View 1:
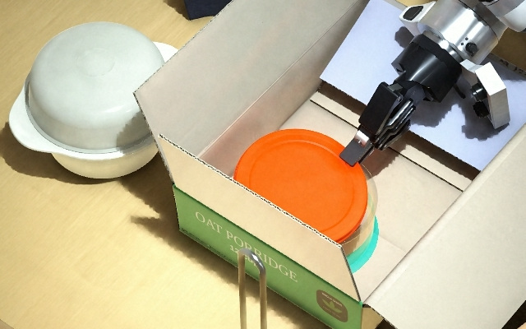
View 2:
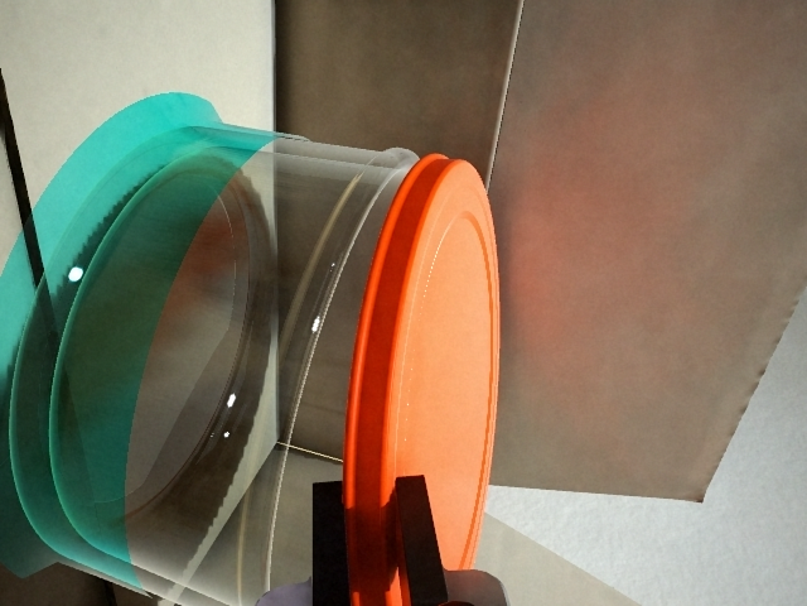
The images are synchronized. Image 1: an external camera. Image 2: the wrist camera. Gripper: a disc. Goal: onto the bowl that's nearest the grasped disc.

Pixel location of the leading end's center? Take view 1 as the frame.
[300, 190]

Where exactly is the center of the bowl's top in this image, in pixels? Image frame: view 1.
[314, 195]

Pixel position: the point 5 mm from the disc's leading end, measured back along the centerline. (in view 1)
[301, 188]

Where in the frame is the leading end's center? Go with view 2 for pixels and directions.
[432, 403]

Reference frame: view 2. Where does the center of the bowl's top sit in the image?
[365, 393]

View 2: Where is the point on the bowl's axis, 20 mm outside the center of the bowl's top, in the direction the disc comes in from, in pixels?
[428, 410]

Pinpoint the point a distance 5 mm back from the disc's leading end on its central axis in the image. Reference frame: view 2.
[447, 404]

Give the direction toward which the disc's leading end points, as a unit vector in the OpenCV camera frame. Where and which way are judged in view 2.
[-0.96, -0.05, 0.29]

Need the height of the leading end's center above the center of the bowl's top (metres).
0.019 m

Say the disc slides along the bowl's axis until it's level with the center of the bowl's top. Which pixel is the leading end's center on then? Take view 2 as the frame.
[377, 388]

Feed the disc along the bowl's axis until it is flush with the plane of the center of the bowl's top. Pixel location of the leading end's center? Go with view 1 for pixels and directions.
[300, 199]

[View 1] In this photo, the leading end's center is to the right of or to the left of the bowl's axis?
Left

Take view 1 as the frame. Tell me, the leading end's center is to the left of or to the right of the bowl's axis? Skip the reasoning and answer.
Left

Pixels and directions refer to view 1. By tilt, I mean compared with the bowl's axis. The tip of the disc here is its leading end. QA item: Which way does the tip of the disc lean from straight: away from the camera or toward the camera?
The tip leans 7° away from the camera.

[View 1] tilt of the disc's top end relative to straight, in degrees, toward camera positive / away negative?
+7°

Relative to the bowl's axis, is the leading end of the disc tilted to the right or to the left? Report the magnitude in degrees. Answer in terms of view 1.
Left, 10 deg

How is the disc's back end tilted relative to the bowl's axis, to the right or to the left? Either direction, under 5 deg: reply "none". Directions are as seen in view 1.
Right

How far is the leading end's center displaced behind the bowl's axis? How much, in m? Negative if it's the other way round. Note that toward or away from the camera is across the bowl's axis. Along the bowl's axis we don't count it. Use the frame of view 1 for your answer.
-0.006

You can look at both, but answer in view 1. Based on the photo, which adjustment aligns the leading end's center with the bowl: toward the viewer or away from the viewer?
Away
